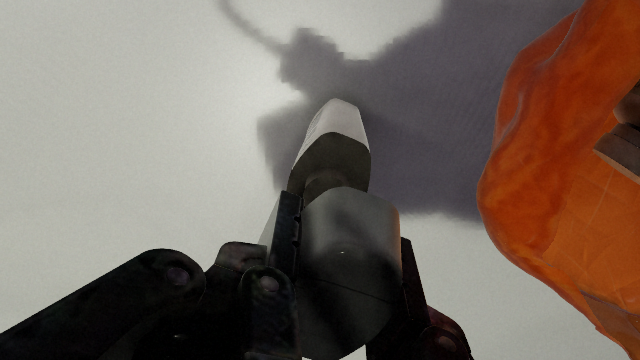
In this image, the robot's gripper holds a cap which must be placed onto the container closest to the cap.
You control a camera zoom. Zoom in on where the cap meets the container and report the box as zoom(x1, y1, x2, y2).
zoom(230, 130, 460, 360)
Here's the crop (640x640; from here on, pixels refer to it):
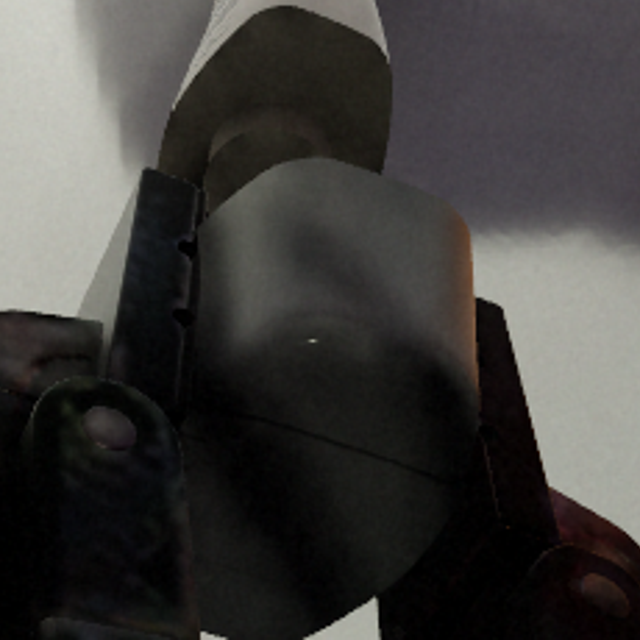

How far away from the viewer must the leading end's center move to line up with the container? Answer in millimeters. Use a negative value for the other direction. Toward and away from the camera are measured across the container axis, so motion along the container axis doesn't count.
0

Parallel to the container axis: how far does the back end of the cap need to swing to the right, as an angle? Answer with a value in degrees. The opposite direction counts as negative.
1

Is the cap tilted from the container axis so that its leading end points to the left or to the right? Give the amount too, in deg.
1° right

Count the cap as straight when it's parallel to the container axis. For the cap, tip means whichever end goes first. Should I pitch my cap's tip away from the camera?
Yes.
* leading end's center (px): [297, 330]
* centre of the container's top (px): [268, 191]
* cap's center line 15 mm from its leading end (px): [290, 441]
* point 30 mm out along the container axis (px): [261, 283]
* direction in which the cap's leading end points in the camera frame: [0.07, -0.60, 0.80]
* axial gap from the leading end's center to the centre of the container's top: 42 mm
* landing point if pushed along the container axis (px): [298, 190]
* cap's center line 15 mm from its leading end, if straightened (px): [296, 402]
